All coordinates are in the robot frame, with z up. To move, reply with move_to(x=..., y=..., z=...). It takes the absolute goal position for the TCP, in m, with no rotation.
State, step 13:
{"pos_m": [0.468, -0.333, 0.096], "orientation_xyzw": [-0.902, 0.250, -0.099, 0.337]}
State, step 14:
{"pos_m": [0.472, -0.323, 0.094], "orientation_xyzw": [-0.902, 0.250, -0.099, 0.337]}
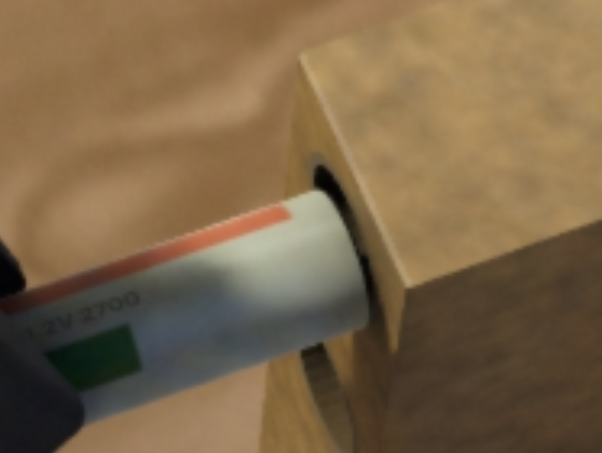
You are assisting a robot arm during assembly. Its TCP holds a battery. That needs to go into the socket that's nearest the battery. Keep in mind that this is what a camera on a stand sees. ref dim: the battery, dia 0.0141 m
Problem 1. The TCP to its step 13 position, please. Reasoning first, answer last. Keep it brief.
Now at [0.472, -0.323, 0.094]
Move by [-0.004, -0.010, 0.002]
x: 0.472 - 0.004 = 0.468
y: -0.323 - 0.010 = -0.333
z: 0.094 + 0.002 = 0.096
Answer: move_to(x=0.468, y=-0.333, z=0.096)
